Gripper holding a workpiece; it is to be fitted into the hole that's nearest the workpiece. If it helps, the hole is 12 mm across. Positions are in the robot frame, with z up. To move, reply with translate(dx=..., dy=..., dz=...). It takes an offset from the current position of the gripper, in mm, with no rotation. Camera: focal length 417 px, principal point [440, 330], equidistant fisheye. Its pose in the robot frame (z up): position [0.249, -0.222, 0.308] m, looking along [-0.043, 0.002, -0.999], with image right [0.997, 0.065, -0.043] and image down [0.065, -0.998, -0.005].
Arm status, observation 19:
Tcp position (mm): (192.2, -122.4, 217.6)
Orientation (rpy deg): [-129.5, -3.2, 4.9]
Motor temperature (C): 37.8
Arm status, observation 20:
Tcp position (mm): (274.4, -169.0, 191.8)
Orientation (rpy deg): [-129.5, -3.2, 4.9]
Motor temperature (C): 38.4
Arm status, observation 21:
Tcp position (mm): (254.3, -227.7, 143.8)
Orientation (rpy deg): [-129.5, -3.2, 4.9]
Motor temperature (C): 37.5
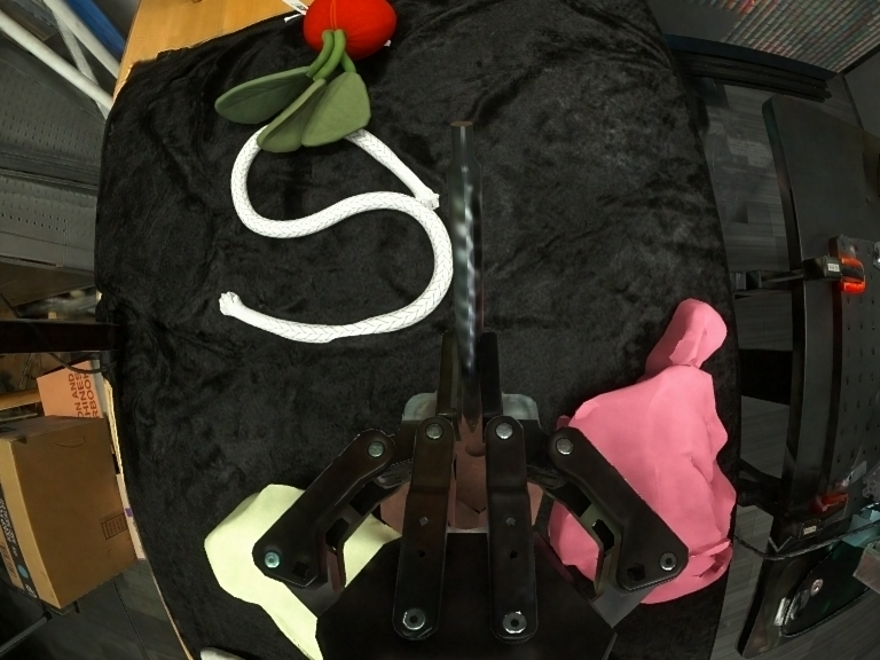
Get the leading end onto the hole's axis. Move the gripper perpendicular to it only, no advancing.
translate(dx=3.4, dy=1.5, dz=-3.5)

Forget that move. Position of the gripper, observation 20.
(274.4, -169.0, 191.8)
